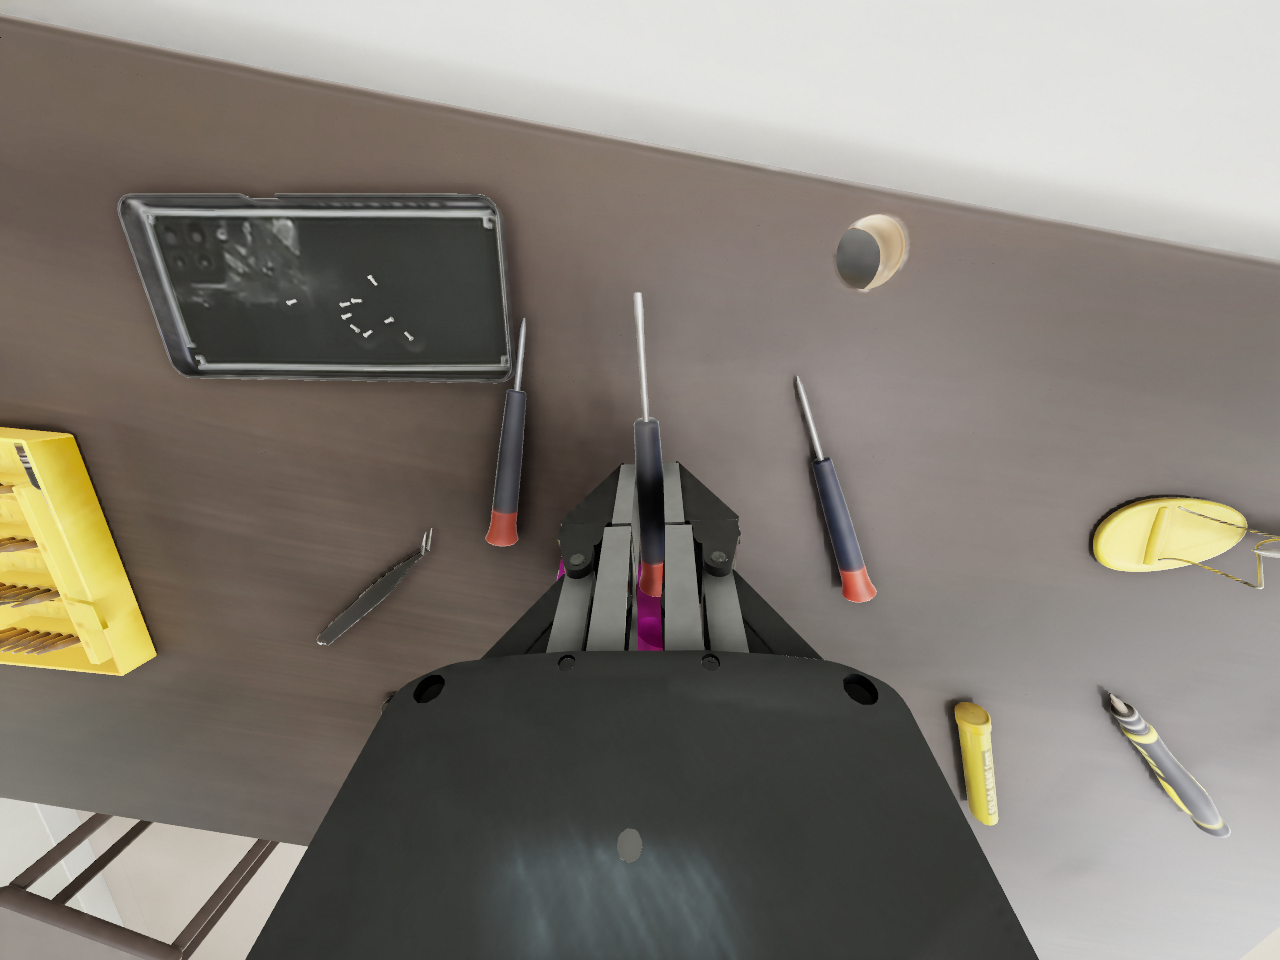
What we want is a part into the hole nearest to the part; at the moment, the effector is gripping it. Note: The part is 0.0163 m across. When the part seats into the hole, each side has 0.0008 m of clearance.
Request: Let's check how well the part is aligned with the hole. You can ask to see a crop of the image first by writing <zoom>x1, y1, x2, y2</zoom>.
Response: <zoom>540, 520, 780, 760</zoom>
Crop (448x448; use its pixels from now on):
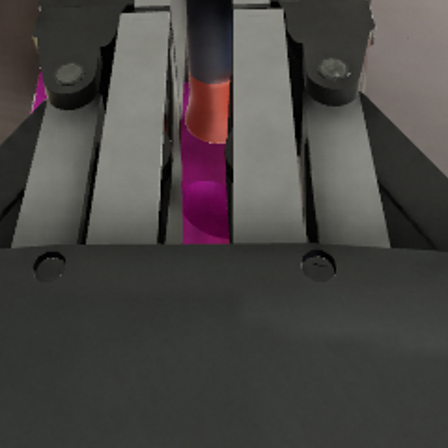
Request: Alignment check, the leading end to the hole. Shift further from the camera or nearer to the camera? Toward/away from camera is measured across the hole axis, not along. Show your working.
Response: Leading end at [218, 119], hole at [217, 208]
Gap along the axis ≈ 10.8 mm
Pushed straight in, it lands at [206, 155]
Its miss has a component of 45.4 px further from the camera
Scale that way ≈ 2.6 px/mm
Offset = 45.4 / 2.6 = 17.5 mm
Answer: nearer
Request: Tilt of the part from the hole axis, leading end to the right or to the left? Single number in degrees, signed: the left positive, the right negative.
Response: -15
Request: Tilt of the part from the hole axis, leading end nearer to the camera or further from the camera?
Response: further
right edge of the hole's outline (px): [255, 223]
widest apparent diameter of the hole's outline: 81 px
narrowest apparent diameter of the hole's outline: 52 px
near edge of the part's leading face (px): [212, 145]
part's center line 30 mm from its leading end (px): [211, 23]
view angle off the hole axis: 52°
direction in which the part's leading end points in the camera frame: [0.07, 0.86, 0.50]
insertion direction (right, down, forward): [-0.25, 0.92, 0.30]
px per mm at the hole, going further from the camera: 2.9
